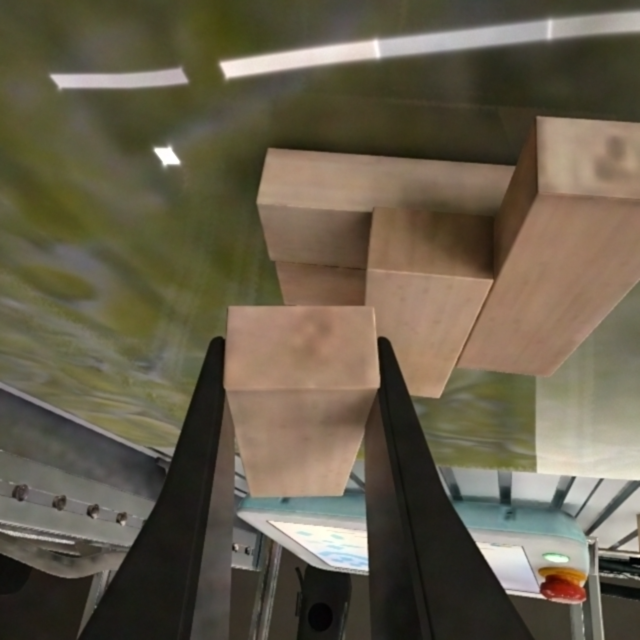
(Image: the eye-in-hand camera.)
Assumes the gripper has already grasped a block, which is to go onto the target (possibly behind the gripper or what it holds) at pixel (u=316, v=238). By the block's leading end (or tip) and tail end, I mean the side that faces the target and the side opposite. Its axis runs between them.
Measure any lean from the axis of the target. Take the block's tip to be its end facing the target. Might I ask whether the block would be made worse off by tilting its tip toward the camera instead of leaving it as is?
No

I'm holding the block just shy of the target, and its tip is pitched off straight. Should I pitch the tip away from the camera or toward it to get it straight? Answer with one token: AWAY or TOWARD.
TOWARD

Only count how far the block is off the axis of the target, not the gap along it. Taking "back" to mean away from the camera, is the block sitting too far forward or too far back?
too far back

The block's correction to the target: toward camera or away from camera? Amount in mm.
Toward camera, 9.9 mm.

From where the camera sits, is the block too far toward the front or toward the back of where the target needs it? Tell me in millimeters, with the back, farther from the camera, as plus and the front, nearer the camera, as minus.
+9.9 mm

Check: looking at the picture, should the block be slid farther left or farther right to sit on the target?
Farther left

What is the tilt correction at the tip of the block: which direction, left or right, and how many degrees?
Right, 8°

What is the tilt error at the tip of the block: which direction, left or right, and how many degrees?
Left, 8°

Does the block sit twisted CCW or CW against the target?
It sits twisted 4° CW.
